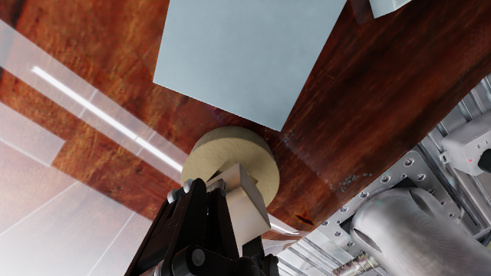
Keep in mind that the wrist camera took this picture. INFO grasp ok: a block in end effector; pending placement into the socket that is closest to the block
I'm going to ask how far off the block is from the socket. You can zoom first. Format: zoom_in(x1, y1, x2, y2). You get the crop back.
zoom_in(150, 120, 290, 260)
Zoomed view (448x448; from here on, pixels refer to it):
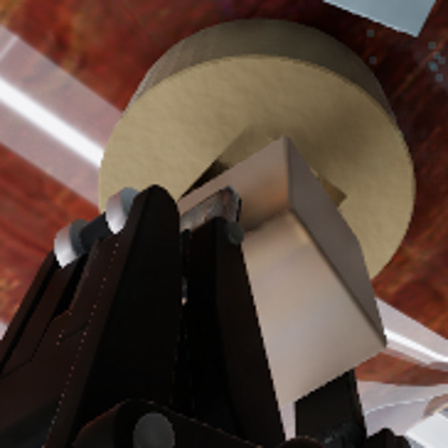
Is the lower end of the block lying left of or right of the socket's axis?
right
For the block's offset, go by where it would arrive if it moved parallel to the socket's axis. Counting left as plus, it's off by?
-3.1 mm
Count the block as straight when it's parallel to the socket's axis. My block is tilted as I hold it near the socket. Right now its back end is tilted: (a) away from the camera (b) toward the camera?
b
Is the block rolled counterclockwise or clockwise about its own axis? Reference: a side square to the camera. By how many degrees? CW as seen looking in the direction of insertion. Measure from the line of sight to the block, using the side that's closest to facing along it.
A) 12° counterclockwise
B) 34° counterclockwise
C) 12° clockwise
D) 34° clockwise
B
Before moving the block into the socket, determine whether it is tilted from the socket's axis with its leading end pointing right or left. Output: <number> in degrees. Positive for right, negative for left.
0
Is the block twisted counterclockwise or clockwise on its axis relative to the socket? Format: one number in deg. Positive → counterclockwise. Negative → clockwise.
-17
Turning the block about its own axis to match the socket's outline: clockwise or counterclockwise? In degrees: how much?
17° counterclockwise
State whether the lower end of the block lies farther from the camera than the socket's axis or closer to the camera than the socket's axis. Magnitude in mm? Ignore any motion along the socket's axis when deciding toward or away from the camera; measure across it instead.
8.8 mm closer
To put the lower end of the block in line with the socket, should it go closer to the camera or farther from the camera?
farther
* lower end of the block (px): (265, 224)
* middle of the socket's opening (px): (258, 202)
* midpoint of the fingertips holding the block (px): (268, 272)
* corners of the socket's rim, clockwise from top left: (250, 122), (348, 196), (266, 273), (168, 209)
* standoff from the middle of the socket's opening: 26.4 mm
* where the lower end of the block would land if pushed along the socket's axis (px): (266, 186)
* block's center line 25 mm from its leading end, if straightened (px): (263, 270)
